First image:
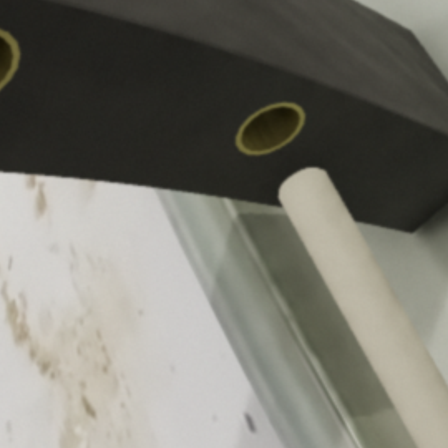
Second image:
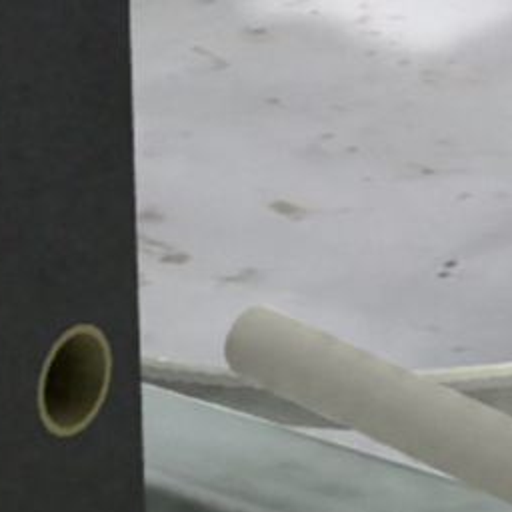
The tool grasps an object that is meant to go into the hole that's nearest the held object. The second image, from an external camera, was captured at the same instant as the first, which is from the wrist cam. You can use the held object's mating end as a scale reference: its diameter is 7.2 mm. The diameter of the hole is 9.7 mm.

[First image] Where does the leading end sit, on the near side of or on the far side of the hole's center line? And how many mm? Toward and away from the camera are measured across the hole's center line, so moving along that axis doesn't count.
8.8 mm to the near side
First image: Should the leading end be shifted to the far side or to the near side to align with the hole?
Far side
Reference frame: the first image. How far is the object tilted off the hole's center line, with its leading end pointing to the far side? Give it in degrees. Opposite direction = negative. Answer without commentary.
-7.5
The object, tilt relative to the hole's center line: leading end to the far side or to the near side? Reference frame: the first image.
Near side
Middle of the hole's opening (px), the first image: (270, 129)
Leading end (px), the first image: (300, 181)
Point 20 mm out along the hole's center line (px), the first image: (323, 222)
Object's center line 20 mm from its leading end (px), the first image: (367, 301)
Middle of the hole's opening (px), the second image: (75, 380)
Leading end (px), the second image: (245, 336)
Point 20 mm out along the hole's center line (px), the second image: (239, 432)
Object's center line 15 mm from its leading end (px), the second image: (370, 395)
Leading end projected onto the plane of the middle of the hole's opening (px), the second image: (100, 294)
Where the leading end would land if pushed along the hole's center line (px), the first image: (253, 98)
